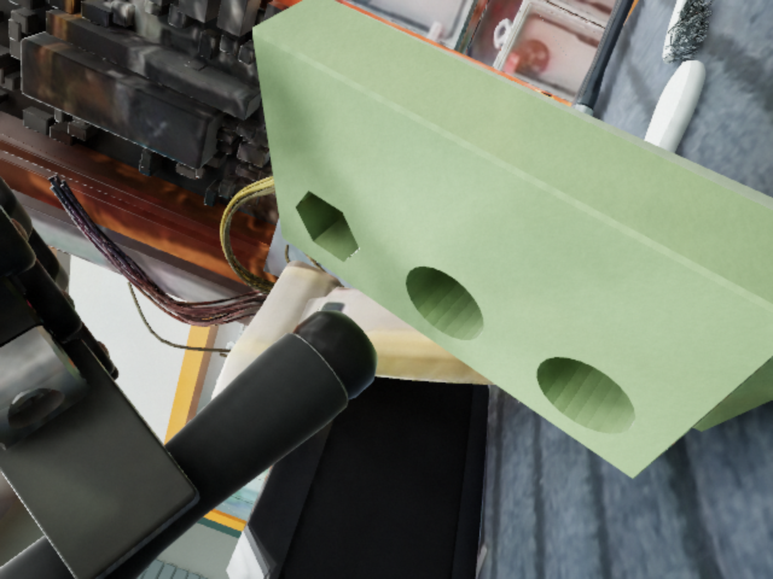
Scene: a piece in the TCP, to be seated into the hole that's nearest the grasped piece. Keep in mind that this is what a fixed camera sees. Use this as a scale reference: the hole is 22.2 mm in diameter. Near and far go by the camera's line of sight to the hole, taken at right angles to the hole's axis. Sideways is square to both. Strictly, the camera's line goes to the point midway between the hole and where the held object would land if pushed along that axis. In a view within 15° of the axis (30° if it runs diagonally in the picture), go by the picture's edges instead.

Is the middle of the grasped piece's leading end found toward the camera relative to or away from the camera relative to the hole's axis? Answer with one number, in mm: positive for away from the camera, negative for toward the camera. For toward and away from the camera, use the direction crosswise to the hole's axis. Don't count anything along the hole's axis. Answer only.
7
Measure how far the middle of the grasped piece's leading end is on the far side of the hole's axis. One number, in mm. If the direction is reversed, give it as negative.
7
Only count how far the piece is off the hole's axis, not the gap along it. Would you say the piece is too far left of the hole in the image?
Yes
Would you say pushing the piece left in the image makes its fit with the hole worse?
Yes
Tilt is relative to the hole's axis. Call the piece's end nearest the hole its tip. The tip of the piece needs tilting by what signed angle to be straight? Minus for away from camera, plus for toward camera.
-4°
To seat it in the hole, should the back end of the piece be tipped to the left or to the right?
right
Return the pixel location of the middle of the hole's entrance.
(443, 304)
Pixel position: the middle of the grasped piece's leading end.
(358, 333)
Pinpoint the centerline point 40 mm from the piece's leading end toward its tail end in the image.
(217, 453)
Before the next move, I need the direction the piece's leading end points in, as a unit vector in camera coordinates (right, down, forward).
[0.71, -0.58, 0.41]
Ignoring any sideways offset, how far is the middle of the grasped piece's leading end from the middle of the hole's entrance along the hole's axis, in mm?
18 mm
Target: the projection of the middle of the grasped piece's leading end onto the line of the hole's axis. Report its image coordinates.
(397, 354)
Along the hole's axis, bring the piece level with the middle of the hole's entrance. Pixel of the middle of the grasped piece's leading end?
(405, 287)
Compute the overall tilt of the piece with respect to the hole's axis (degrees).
7°
